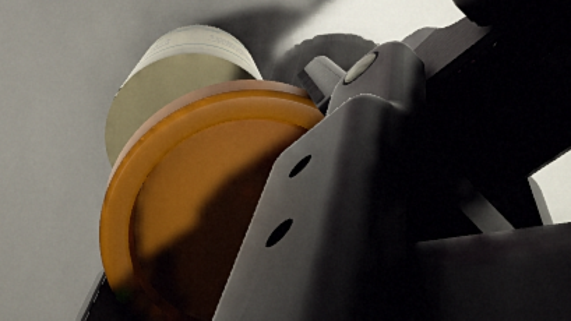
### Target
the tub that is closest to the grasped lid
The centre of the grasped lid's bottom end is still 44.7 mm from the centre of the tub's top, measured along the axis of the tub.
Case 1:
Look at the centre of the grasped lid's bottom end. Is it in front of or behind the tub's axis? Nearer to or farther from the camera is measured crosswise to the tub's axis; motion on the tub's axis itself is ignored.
In front
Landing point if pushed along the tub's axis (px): [237, 130]
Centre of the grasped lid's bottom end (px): [246, 215]
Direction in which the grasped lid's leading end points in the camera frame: [-0.15, -0.23, 0.96]
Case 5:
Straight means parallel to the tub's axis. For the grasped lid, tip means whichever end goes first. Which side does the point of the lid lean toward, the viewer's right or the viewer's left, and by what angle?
The viewer's left, 4°
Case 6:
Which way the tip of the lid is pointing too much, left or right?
It points too much to the left.
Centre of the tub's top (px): [193, 138]
